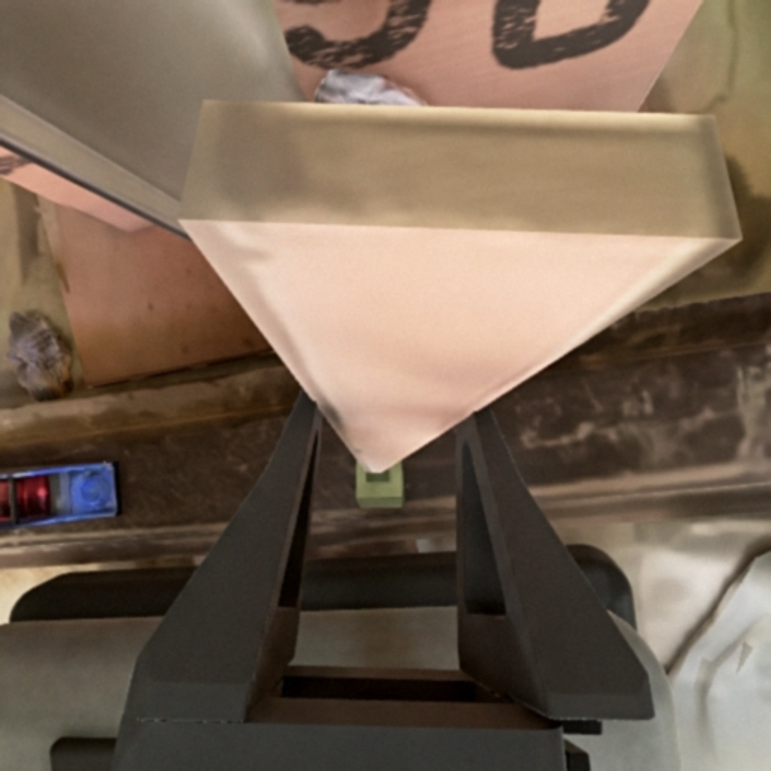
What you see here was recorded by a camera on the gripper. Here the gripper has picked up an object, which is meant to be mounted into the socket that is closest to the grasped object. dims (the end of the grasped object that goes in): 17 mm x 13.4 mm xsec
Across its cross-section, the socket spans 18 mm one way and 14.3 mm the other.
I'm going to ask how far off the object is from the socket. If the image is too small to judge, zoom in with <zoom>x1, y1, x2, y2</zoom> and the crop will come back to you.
<zoom>320, 400, 480, 560</zoom>
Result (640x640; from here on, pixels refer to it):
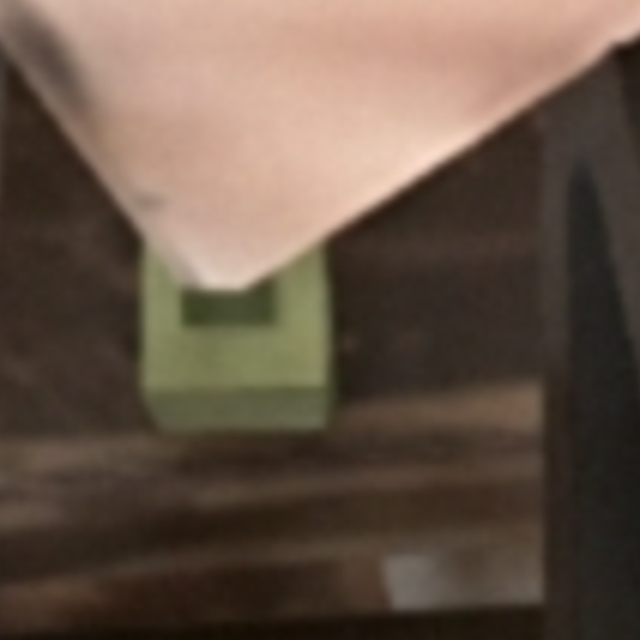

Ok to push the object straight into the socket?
Not yet. Tilt the object's rear end 4.7 degrees to the left and 5.1 degrees toward the top of the picture, pivoting on its leading end. Twist it 3.2 degrees anticlockwise, as seen from its rear end. Shift the object 1 mm to the right. Then push it straight in.

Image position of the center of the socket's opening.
(228, 267)

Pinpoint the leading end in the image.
(215, 227)

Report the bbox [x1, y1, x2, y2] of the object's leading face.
[180, 165, 249, 290]

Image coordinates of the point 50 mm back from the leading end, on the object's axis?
(231, 160)

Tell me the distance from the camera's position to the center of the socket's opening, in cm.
28.7 cm

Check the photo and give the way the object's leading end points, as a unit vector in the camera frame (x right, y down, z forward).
[-0.06, 0.30, 0.95]

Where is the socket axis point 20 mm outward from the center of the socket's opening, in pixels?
(222, 236)

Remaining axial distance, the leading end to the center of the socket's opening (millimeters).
Hard to tell from nearly end-on: roughly 12 to 42 mm. A side view would help.

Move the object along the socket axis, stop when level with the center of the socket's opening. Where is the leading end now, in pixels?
(223, 269)

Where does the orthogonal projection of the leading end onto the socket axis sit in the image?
(220, 224)

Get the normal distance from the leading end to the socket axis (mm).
1 mm
